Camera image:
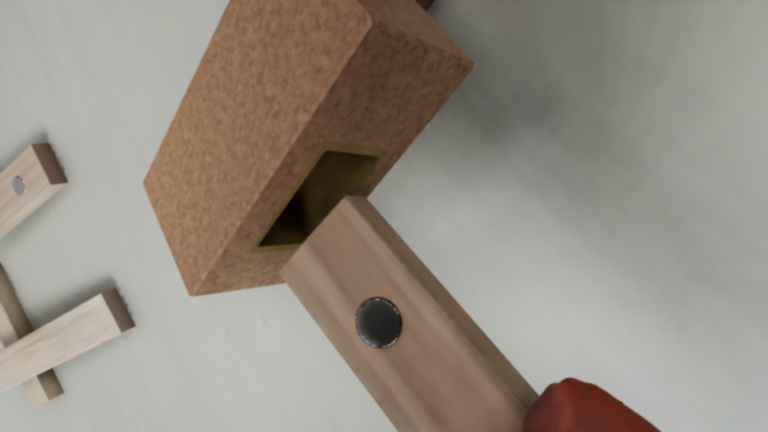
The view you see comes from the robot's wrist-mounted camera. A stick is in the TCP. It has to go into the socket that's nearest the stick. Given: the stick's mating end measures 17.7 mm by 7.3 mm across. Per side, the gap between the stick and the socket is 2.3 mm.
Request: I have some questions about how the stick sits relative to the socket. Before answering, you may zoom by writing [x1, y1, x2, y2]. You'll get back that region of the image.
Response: [140, 2, 570, 432]
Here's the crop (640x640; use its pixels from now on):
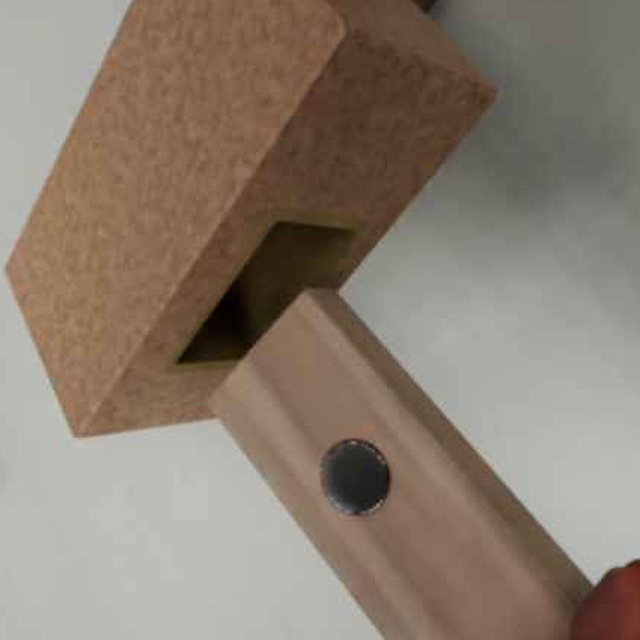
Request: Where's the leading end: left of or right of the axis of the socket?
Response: Left
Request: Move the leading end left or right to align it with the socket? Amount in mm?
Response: Right, 2 mm
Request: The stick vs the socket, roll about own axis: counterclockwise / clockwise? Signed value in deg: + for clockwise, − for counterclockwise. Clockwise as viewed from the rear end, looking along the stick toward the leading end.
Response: 13
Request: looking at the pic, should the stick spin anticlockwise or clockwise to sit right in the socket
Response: anticlockwise
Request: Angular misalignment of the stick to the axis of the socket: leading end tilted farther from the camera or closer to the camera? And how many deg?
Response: Closer, 7°
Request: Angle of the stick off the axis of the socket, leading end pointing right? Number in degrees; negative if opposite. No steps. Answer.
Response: -8
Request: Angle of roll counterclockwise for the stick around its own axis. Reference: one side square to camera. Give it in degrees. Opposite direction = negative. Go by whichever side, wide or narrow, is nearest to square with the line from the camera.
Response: 25
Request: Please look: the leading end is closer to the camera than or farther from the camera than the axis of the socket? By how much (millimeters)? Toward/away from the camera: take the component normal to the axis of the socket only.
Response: Farther, 2 mm
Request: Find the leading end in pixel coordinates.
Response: [269, 344]
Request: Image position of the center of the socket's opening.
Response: [264, 298]
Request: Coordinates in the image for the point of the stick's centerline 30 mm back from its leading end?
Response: [450, 565]
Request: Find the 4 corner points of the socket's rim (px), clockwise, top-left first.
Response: [276, 220], [356, 230], [255, 358], [174, 364]
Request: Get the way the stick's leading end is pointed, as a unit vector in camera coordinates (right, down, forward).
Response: [-0.63, -0.72, 0.29]
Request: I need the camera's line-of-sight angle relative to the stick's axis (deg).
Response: 70°
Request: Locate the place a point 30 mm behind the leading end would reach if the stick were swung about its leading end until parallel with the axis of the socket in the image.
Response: [415, 590]
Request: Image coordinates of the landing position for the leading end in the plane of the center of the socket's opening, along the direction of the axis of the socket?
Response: [253, 317]
